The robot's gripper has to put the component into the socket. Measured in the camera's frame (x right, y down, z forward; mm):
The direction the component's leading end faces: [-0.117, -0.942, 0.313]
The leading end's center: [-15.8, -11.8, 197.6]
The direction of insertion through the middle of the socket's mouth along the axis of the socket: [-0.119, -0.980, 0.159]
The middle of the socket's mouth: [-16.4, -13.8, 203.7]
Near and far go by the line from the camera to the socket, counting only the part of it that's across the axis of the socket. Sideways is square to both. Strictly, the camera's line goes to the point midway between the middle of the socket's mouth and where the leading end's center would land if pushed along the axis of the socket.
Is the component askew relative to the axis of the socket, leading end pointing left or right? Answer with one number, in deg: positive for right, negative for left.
0
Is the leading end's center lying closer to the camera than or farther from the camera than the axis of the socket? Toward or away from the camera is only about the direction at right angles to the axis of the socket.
Closer
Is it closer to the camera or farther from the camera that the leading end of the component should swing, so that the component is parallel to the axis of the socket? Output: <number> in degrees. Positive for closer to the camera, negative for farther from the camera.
9
